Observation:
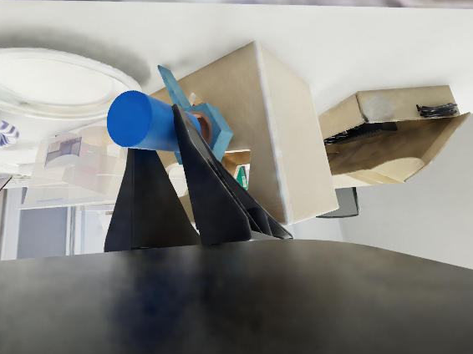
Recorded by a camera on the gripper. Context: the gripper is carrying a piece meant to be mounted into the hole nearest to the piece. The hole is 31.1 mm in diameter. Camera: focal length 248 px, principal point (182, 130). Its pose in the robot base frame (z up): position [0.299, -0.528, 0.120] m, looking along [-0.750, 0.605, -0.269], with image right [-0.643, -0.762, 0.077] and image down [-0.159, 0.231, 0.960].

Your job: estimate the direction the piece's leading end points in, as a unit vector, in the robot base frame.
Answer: [-0.97, 0.22, -0.08]
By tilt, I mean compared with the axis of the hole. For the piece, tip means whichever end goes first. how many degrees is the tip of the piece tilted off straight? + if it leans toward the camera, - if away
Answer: -13°
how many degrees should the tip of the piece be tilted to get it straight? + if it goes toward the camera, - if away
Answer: +13°
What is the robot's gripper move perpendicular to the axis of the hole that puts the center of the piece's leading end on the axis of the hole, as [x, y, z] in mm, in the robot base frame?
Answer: [0.0, 0.0, 0.0]
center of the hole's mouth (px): (192, 134)
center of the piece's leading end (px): (182, 132)
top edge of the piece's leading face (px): (187, 112)
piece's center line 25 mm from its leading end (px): (164, 127)
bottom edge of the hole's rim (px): (187, 154)
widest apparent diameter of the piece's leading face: 41 px
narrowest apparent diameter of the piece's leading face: 36 px
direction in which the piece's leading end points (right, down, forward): [0.45, 0.12, 0.88]
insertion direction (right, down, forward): [0.64, 0.16, 0.75]
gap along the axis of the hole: 11.6 mm
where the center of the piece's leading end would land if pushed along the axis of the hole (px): (192, 134)
